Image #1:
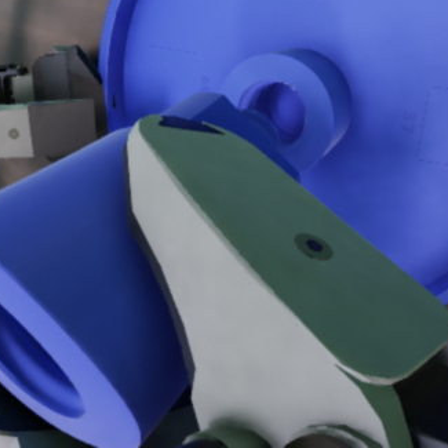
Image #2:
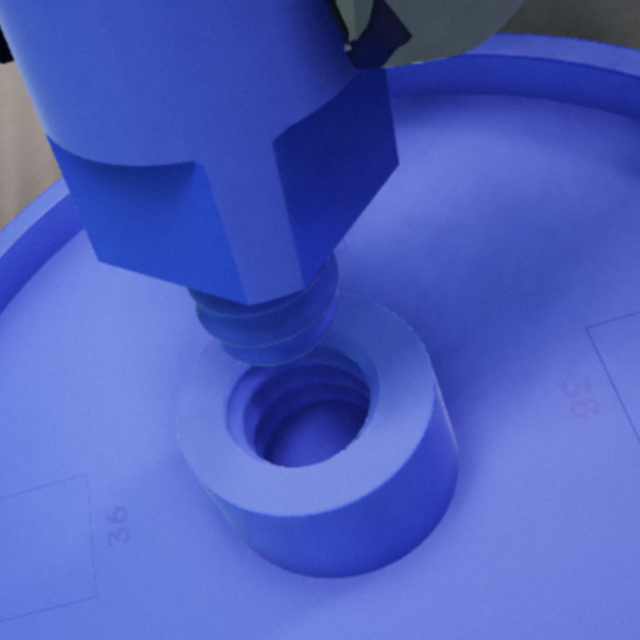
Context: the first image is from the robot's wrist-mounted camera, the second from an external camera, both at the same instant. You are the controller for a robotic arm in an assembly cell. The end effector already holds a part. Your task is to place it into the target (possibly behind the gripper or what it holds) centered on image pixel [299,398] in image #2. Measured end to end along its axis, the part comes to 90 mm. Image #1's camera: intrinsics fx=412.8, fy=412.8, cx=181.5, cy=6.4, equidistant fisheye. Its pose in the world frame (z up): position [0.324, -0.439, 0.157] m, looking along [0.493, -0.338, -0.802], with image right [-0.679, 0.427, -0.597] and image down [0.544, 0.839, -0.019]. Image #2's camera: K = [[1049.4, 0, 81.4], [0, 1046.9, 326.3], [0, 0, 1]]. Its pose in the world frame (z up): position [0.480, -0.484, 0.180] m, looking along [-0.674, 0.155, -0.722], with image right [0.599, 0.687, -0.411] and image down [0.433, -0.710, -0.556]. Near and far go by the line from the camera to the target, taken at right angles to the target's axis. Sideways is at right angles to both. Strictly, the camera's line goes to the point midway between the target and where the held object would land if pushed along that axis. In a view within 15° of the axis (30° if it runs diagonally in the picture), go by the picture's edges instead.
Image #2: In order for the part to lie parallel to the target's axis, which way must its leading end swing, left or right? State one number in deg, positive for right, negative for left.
8

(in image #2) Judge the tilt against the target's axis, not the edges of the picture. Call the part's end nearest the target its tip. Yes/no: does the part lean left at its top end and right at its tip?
no

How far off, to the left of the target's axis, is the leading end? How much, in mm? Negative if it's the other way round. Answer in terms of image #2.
-1.5

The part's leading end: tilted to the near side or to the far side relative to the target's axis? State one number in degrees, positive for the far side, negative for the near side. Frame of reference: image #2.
-7

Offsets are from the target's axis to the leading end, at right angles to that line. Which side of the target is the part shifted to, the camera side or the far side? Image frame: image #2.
The far side, 1.5 mm.

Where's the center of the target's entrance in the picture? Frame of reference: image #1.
(270, 117)

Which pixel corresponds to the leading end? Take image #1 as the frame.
(250, 134)

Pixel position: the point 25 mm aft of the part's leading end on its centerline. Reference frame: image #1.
(215, 171)

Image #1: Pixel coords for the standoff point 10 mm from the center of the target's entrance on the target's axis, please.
(257, 124)

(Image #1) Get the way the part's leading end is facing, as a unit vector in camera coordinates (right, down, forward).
[0.49, -0.10, 0.87]

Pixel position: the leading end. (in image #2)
(274, 329)

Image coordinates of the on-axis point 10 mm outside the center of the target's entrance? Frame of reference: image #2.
(282, 366)

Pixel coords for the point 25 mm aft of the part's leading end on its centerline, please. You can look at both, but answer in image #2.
(240, 206)

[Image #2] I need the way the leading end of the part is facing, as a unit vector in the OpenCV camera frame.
[0.31, 0.69, 0.66]

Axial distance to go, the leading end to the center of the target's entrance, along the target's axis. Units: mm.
17.7 mm

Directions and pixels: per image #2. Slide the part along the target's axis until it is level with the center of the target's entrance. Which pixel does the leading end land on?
(304, 388)

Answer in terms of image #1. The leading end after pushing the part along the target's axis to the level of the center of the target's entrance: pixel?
(274, 121)

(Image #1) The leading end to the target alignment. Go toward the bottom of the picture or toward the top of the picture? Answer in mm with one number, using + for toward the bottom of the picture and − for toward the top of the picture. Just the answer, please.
-2.0

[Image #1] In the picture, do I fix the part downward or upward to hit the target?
Fix it upward in the picture.
